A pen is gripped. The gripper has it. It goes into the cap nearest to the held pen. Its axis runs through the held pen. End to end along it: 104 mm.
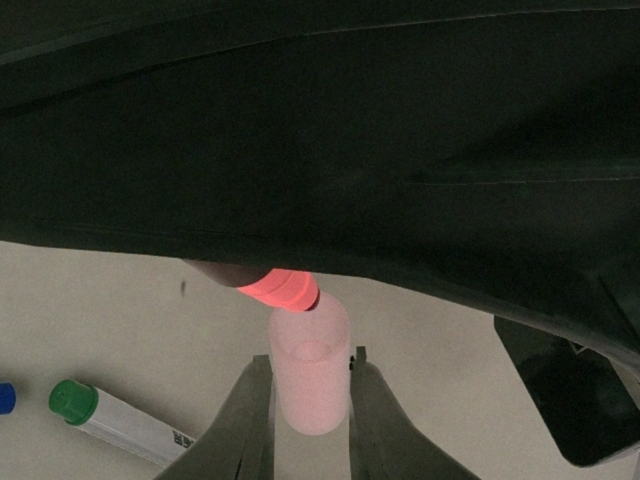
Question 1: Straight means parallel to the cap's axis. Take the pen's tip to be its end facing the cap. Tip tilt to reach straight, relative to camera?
6° toward the camera.
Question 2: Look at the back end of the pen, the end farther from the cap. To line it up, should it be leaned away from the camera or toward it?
Away
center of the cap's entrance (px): [309, 326]
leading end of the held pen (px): [313, 303]
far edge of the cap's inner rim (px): [307, 294]
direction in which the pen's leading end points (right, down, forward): [0.30, 0.35, 0.89]
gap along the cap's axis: 4 mm
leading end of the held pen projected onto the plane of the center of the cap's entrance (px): [313, 313]
